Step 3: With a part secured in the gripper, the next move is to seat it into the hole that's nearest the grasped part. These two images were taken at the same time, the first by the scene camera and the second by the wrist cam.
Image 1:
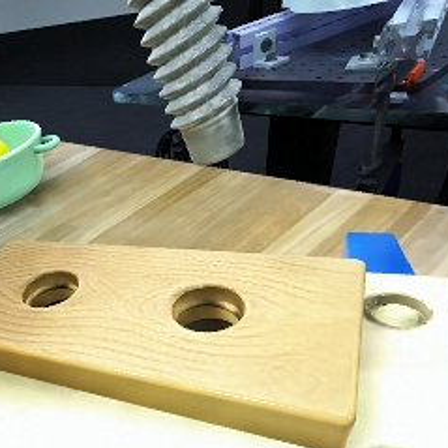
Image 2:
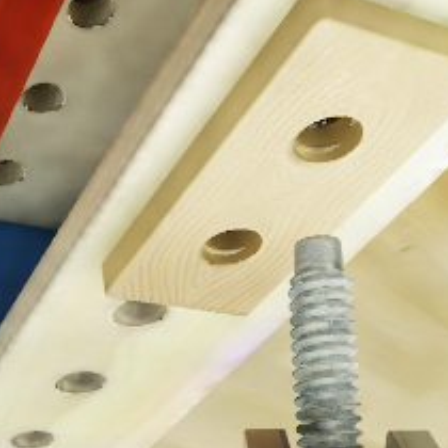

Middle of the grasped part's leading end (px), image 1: [219, 154]
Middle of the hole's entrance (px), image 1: [207, 307]
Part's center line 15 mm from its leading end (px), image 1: [189, 56]
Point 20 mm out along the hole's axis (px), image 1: [203, 211]
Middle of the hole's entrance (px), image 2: [328, 141]
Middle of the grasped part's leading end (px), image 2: [317, 241]
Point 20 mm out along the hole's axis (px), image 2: [351, 226]
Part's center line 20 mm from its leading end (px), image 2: [324, 350]
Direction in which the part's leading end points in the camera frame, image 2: [-0.03, -0.98, 0.17]
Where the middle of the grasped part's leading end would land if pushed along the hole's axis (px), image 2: [289, 130]
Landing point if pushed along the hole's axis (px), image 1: [220, 278]
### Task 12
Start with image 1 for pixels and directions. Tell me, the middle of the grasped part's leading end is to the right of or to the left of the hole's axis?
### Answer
Right
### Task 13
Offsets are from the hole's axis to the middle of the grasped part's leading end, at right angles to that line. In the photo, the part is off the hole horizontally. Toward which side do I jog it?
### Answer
The left side
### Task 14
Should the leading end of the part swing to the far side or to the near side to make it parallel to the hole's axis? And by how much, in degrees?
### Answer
3° to the far side
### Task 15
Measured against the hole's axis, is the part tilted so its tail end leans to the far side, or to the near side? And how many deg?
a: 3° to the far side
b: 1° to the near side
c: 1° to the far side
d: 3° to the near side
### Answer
a
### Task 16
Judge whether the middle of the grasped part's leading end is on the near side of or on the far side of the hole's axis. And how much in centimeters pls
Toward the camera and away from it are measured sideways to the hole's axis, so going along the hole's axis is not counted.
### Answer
0.89 cm to the far side
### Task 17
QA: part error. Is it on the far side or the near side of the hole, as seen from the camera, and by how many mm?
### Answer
Far side, 8.9 mm
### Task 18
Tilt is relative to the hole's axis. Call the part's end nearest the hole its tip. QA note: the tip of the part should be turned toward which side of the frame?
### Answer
Left
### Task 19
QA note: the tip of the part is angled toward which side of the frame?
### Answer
Right
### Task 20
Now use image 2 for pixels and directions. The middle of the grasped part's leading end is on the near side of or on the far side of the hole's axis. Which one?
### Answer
Near side
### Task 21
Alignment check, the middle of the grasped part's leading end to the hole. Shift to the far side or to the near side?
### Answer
Far side
